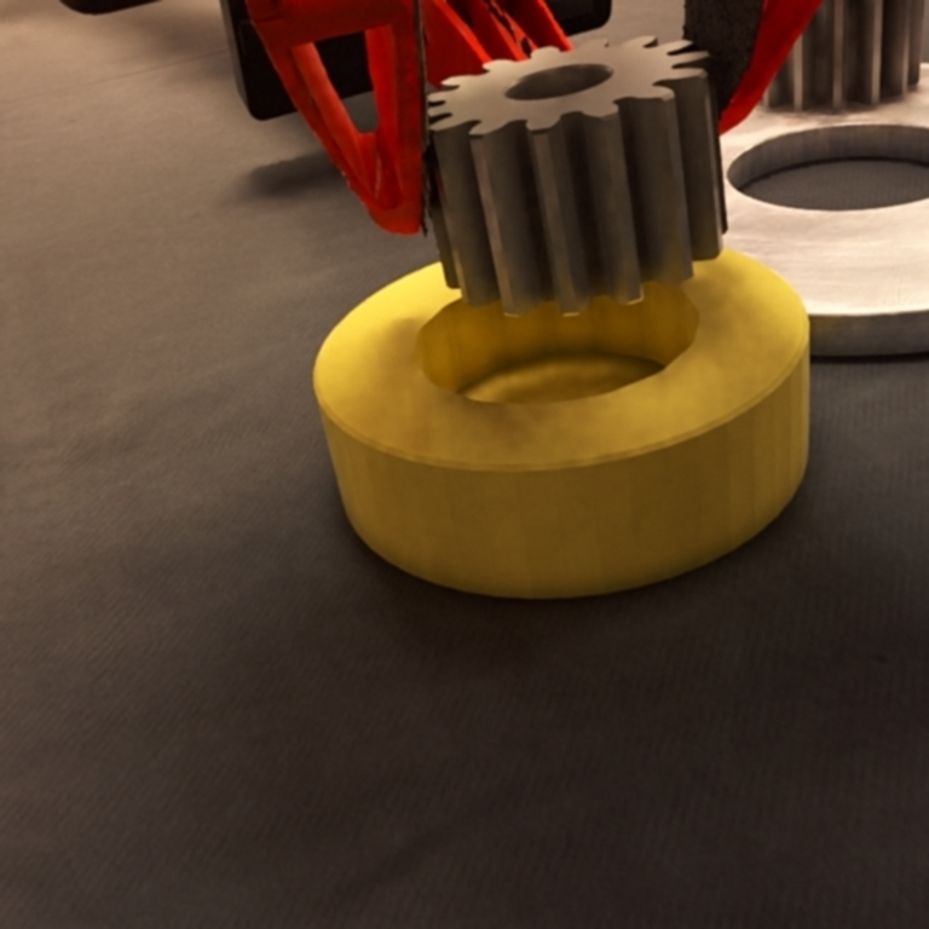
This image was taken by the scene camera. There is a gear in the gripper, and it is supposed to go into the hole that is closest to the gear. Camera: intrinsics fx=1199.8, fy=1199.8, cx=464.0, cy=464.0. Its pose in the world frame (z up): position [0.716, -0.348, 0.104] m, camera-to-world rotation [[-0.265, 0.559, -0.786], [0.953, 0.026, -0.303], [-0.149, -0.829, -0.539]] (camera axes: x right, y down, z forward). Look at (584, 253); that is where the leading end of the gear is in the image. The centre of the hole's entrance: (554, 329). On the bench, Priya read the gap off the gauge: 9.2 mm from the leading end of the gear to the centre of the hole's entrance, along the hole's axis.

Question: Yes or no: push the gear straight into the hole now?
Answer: No. Swing the gear's rear end 3 deg right, pivoting on its leading end. Move the gear 5.7 mm left and 5.6 mm to the near side. Then push it straight in.
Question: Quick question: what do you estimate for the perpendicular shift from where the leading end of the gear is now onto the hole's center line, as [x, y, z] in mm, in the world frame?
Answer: [6.8, -4.2, 0.0]
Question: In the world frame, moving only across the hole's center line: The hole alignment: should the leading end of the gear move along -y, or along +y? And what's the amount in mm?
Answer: -y, 4.2 mm
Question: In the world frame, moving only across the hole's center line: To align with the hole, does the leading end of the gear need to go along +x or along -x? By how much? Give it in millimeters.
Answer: +x, 6.8 mm
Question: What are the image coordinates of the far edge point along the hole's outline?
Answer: (549, 270)
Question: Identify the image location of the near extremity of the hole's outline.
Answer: (560, 402)
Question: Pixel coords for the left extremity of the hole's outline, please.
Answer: (412, 347)
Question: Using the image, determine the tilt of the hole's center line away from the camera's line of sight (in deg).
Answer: 63 deg
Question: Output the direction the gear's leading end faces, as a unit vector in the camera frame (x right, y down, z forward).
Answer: [0.20, 0.83, 0.52]
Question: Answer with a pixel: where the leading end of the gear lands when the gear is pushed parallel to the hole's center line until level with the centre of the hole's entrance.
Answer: (589, 308)
